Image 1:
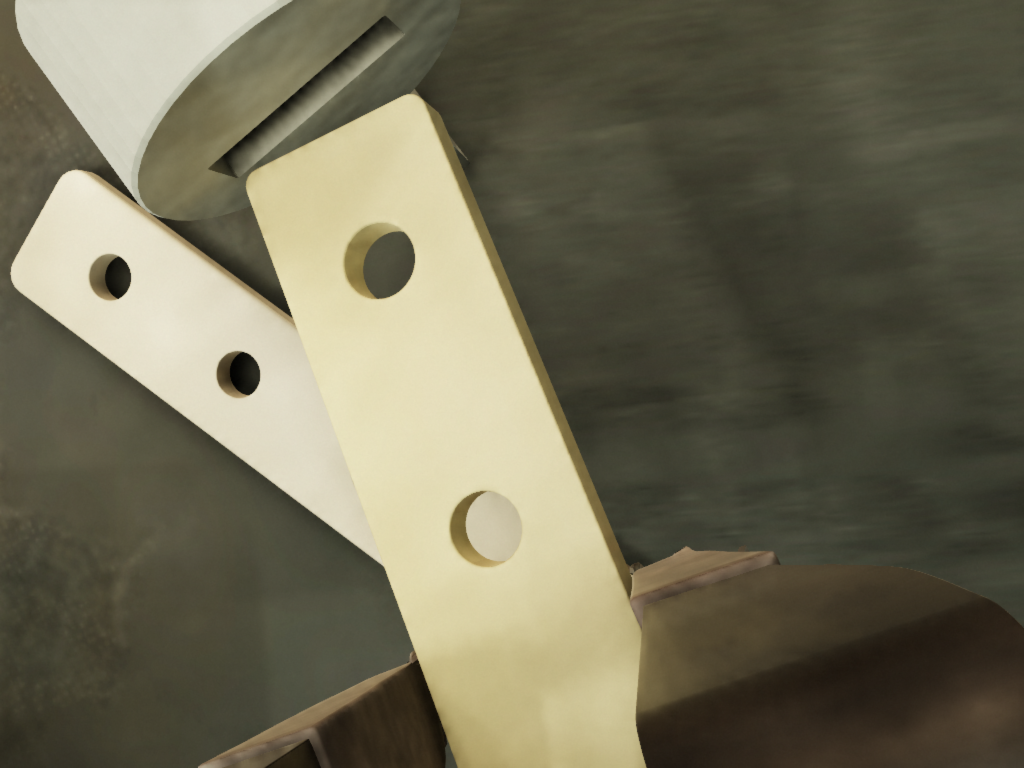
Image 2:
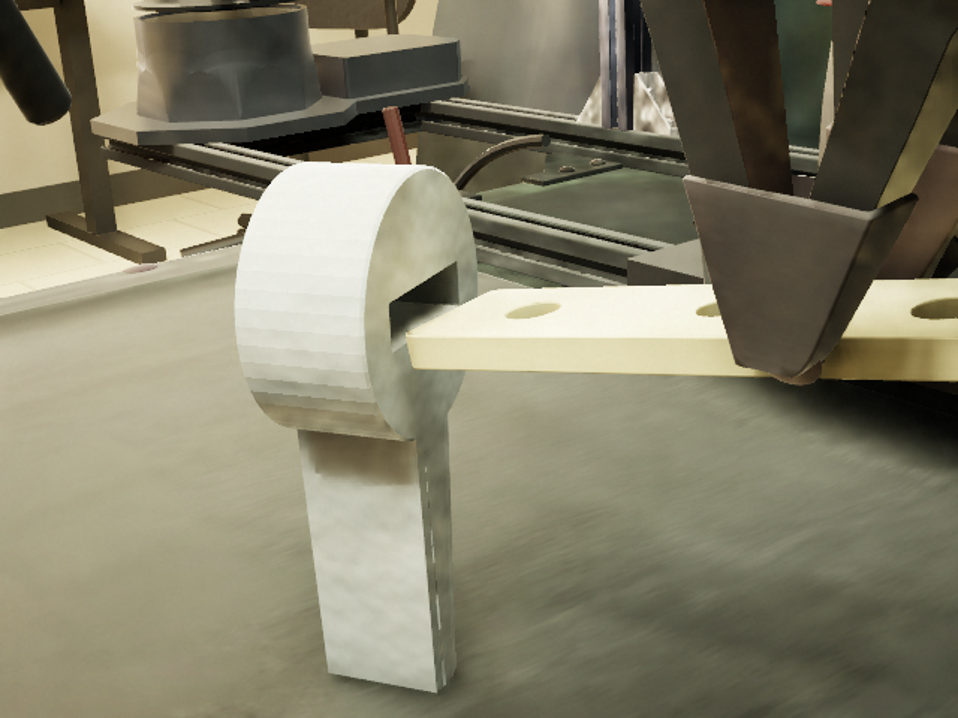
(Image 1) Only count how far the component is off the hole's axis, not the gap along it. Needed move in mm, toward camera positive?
4.0 mm

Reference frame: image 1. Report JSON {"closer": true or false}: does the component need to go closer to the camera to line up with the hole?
{"closer": true}

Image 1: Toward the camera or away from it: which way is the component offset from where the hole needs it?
Away

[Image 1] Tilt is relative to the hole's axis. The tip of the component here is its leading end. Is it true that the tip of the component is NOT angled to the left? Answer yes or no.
yes

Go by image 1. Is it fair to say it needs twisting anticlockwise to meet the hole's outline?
No

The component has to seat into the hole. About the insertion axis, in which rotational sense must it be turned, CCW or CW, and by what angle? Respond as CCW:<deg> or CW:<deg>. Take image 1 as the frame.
CW:2

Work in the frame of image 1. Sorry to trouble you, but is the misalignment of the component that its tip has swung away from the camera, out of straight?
Yes

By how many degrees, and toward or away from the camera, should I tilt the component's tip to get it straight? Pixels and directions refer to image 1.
6 degrees, toward the camera.

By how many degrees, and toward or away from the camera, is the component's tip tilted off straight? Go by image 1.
6 degrees, away from the camera.

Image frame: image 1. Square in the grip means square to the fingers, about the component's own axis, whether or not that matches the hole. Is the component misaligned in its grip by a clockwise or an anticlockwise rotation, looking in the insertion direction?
Anticlockwise

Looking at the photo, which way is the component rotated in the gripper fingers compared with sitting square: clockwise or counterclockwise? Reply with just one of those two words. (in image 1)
counterclockwise

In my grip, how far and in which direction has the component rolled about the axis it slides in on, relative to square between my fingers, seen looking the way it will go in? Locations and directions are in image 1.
3° counterclockwise
